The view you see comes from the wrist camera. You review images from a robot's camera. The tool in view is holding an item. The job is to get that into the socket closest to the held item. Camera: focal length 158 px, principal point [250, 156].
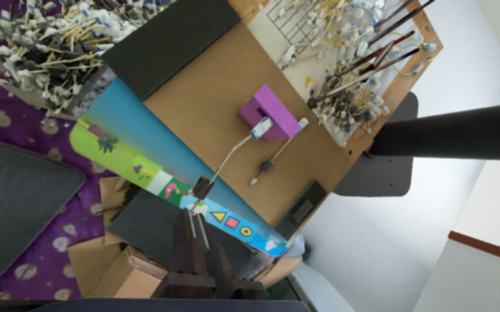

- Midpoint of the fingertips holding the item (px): [188, 218]
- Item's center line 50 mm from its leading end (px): [241, 150]
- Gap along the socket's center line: 2.0 mm
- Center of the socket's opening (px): [262, 113]
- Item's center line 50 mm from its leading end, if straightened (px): [240, 150]
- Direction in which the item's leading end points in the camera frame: [0.66, -0.74, 0.16]
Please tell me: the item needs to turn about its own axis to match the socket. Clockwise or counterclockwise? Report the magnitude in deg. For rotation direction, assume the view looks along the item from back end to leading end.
Can't tell exactly from this view: probably between 18° clockwise and 29° counterclockwise. I'd look again from closer, or from another side.
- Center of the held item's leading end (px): [269, 120]
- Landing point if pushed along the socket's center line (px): [270, 118]
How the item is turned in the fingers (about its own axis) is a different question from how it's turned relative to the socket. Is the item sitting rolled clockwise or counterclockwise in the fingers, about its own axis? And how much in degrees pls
Hard to tell from this view: somewhere between 31° clockwise and 16° counterclockwise. A closer look or another angle would help.
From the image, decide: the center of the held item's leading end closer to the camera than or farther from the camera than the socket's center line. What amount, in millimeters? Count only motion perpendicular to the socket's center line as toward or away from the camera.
Hard to tell from this view: probably between 11.0 mm closer and 2.0 mm farther. I'd look again from closer, or from another side.
